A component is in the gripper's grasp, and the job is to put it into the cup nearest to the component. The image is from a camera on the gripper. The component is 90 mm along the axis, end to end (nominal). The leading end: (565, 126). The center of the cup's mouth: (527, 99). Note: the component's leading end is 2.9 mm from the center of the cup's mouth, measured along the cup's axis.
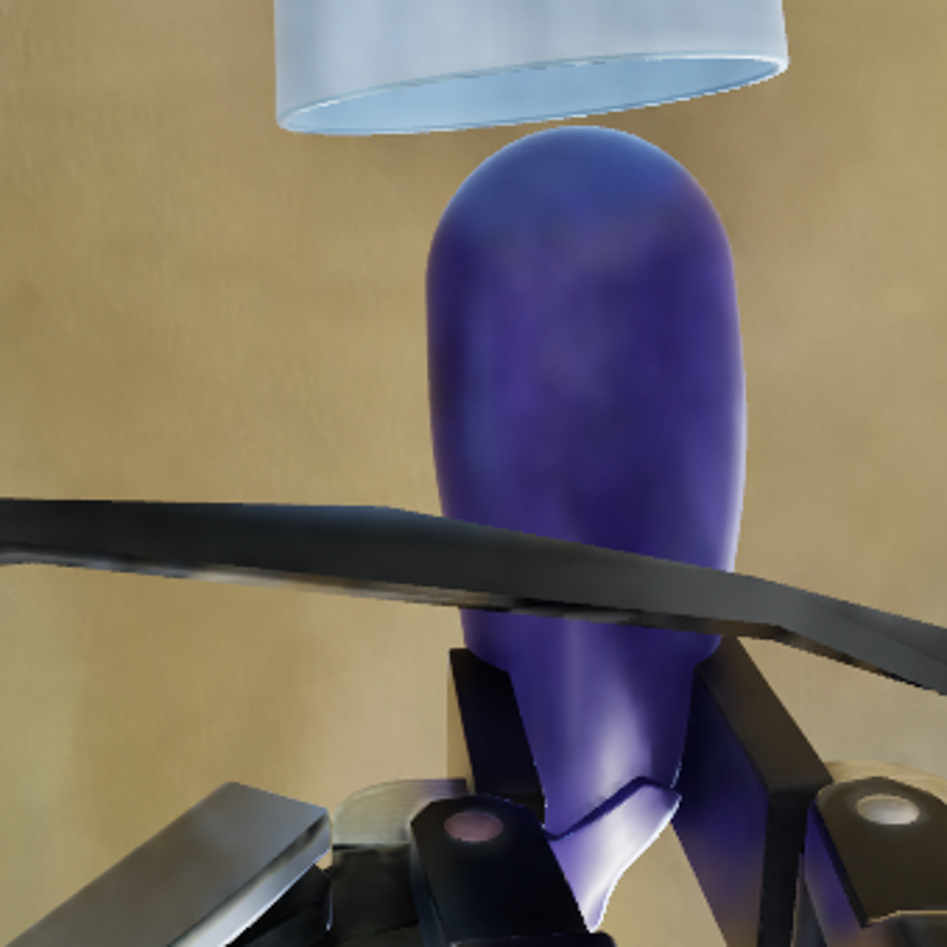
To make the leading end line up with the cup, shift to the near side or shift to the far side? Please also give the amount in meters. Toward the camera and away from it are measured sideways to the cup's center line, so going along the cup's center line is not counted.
Hard to tell from this view: probably between 0.006 m to the near side and 0.005 m to the far side. A closer look or another angle would help.
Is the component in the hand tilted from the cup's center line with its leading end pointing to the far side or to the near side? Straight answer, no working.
Near side
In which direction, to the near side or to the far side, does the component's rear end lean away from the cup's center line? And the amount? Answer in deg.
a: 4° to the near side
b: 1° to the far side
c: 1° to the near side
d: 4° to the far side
d
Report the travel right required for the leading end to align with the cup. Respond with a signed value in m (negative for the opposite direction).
-0.004
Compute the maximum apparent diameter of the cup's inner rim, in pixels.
491
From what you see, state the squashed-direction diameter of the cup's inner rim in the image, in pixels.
50
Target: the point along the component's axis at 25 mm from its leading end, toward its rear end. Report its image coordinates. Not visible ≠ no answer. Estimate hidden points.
(578, 387)
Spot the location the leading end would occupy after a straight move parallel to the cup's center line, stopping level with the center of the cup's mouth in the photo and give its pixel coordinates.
(564, 94)
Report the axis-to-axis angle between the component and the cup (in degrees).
4
